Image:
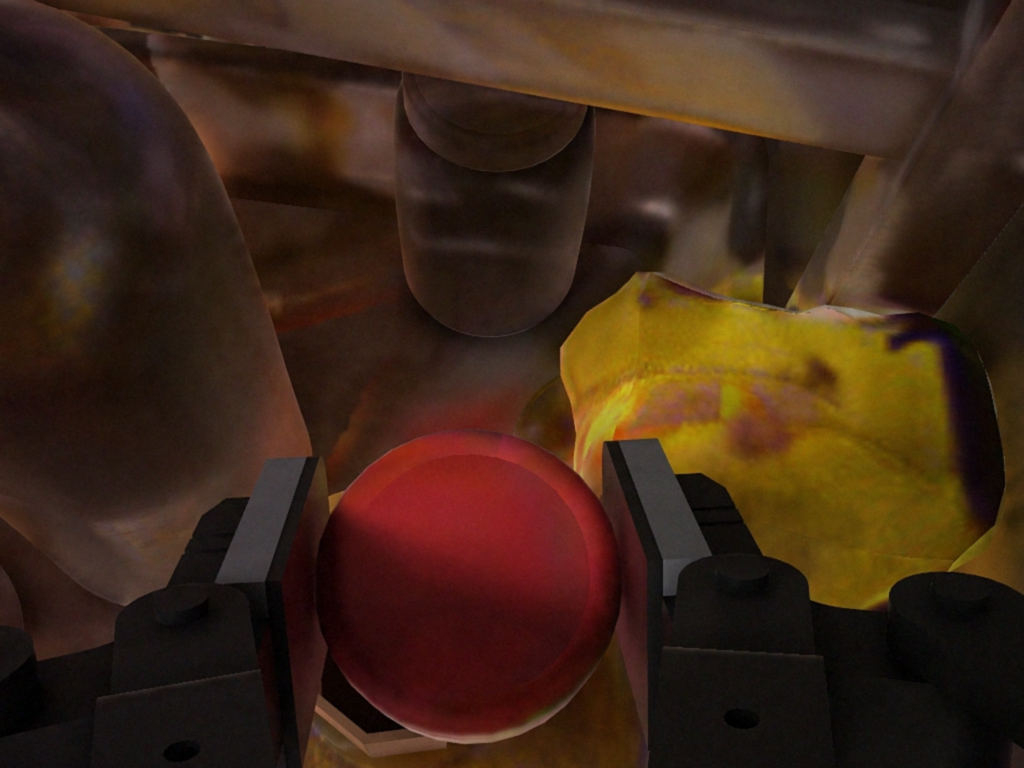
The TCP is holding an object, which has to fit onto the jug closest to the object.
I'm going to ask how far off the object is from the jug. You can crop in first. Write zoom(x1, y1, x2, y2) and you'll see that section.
zoom(120, 138, 750, 768)
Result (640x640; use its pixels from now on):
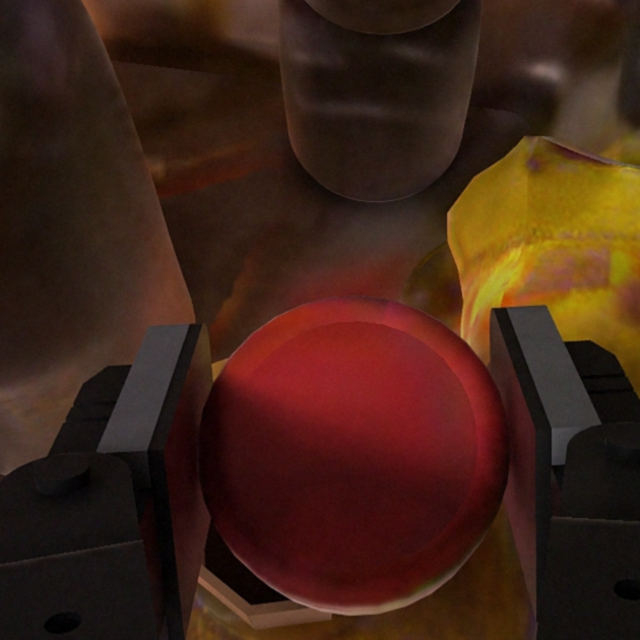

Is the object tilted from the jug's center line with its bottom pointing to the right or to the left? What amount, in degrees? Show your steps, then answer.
Bottom at (356, 471)
20 mm back along its center line: (355, 444)
If it were straight, that would be at (357, 430)
The difference has a component of 2.0 px to the left
At about 8.82 px/mm, that's 2.0 / 8.82 = 0.2 mm
Its rear end leans asin(0.2 / 20) = 1° that way, so its bottom points to the right
So: 1° right

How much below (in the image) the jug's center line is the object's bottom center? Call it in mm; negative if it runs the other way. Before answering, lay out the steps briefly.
Bottom at (356, 471), jug at (280, 510)
Gap along the axis ≈ 22.5 mm
Pushed straight on, it lands at (356, 507)
Its miss has a component of 3.9 px toward the top of the picture
Scale that way ≈ 6.91 px/mm
Offset = 3.9 / 6.91 = 0.6 mm
So: -0.6

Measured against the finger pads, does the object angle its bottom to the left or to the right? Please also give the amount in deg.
1° left

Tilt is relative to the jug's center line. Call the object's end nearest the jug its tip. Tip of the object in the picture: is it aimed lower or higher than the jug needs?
higher

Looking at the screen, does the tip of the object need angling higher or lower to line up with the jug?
Lower

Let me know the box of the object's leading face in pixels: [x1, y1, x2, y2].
[217, 336, 495, 615]

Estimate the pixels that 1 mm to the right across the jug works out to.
6.9

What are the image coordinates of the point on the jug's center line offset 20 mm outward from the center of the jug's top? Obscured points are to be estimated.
(272, 479)

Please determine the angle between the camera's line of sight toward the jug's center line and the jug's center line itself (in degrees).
12
